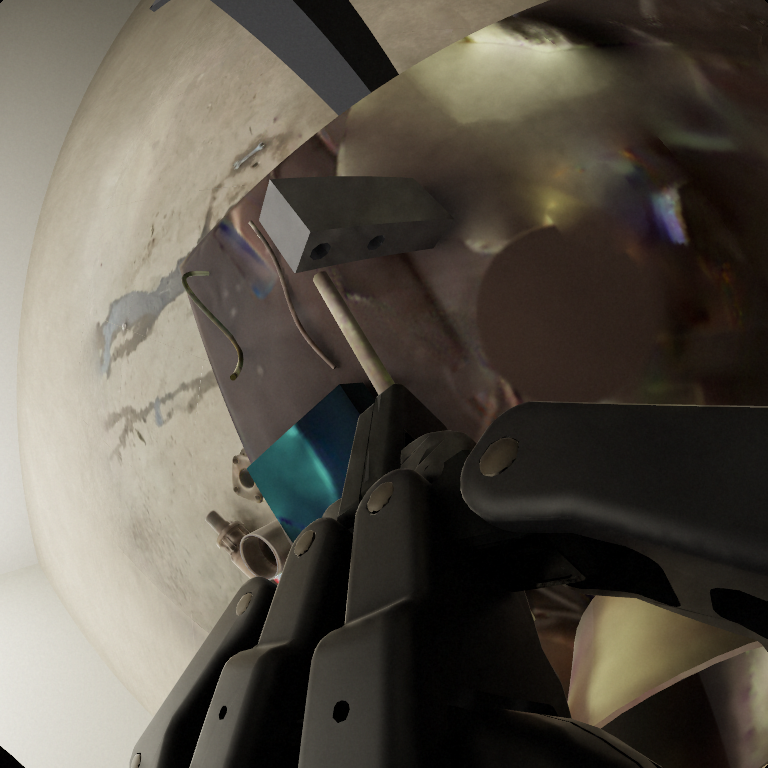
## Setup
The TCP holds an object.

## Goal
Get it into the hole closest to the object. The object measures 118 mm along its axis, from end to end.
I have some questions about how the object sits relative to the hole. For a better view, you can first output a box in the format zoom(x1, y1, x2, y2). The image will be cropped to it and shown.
zoom(250, 230, 400, 380)
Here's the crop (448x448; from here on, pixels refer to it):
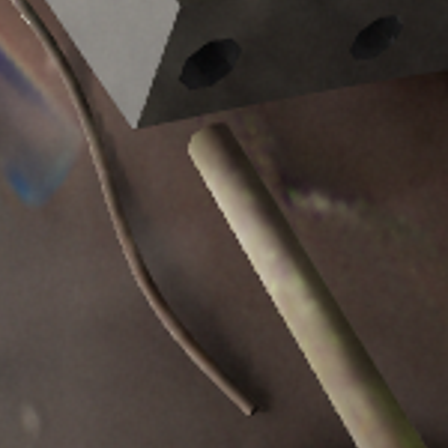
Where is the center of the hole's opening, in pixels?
(210, 64)
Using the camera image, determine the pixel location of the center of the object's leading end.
(210, 141)
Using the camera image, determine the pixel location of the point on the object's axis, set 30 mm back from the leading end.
(330, 343)
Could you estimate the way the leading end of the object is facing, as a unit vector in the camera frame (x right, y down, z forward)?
[-0.47, -0.80, 0.38]
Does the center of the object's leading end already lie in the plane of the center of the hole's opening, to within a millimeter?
no
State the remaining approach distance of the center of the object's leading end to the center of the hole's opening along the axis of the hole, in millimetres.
5.4 mm
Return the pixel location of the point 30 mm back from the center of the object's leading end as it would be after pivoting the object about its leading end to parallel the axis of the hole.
(359, 350)
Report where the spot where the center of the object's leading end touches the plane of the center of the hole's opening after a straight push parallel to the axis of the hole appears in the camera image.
(187, 108)
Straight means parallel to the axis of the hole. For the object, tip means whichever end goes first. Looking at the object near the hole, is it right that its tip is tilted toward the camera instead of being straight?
No
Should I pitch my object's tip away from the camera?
No.
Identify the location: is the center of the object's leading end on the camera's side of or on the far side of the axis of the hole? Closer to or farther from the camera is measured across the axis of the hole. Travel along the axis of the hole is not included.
far side
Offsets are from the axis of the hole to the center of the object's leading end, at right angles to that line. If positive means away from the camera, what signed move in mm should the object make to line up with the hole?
-4.5 mm
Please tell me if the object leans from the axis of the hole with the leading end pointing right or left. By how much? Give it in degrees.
right, 3.4°
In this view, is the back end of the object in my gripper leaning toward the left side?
Yes
